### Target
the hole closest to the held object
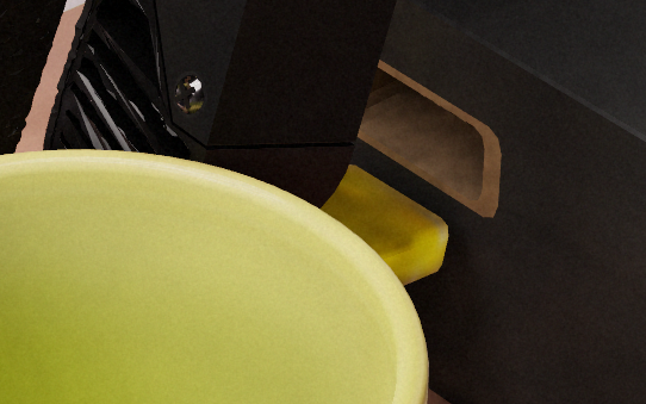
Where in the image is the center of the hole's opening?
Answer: (413, 127)
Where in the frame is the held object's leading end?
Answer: (397, 216)
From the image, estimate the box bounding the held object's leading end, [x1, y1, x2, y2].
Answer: [338, 158, 457, 275]
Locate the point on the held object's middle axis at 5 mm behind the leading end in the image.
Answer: (373, 221)
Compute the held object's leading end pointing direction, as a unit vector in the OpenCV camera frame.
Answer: [0.70, -0.18, 0.69]
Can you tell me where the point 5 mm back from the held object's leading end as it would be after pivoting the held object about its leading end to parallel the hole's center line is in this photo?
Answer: (372, 229)
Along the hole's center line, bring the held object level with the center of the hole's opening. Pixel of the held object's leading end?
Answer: (413, 207)
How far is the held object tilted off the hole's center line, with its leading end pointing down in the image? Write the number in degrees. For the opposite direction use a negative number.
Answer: +10
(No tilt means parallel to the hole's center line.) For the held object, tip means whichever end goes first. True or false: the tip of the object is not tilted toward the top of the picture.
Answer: True
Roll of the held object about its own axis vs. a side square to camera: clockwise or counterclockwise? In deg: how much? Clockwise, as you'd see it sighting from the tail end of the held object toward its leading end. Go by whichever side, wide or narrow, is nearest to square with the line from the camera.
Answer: Clockwise, 35°
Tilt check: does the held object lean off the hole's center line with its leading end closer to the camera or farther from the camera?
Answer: Farther
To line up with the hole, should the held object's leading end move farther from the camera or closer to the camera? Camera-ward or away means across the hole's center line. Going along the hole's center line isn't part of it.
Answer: Closer
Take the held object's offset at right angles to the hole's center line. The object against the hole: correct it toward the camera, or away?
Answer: toward the camera
